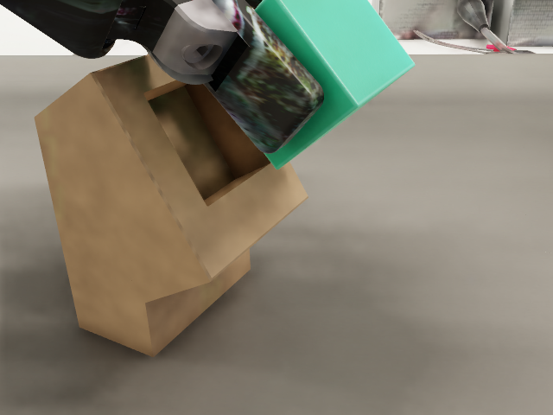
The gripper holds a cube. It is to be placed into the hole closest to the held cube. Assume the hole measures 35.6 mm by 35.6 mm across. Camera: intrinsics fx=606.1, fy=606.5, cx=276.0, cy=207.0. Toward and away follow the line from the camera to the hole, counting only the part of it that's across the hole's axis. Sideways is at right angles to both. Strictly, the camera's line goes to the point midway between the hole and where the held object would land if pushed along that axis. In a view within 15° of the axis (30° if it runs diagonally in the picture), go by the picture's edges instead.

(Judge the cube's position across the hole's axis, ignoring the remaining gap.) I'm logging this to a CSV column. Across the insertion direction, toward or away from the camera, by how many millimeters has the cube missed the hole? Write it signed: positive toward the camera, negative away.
-14.0

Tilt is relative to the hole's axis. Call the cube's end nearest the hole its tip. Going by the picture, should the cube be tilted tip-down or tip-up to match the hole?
tip-up

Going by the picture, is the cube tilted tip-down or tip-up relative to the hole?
tip-down

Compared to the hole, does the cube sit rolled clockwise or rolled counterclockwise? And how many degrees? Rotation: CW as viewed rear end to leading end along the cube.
1° counterclockwise

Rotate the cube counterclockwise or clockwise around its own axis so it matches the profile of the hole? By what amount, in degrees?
1° clockwise

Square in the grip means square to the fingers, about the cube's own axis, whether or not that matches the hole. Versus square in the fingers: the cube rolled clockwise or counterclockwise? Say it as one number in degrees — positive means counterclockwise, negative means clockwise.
2

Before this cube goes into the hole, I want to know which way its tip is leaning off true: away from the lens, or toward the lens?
Away from the lens

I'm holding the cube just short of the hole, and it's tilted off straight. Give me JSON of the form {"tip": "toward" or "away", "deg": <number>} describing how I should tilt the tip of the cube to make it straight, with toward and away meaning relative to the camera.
{"tip": "toward", "deg": 6}
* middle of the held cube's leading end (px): (273, 100)
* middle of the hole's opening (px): (213, 130)
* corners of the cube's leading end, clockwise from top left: (201, 71), (271, 38), (337, 126), (276, 171)
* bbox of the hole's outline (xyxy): [143, 63, 271, 206]
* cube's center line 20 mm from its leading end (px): (314, 62)
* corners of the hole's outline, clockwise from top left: (143, 93), (218, 63), (271, 162), (207, 206)
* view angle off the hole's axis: 49°
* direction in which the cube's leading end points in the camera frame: [-0.57, 0.40, 0.72]
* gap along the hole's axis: 14.9 mm
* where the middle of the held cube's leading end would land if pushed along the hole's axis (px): (239, 119)
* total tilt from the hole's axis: 12°
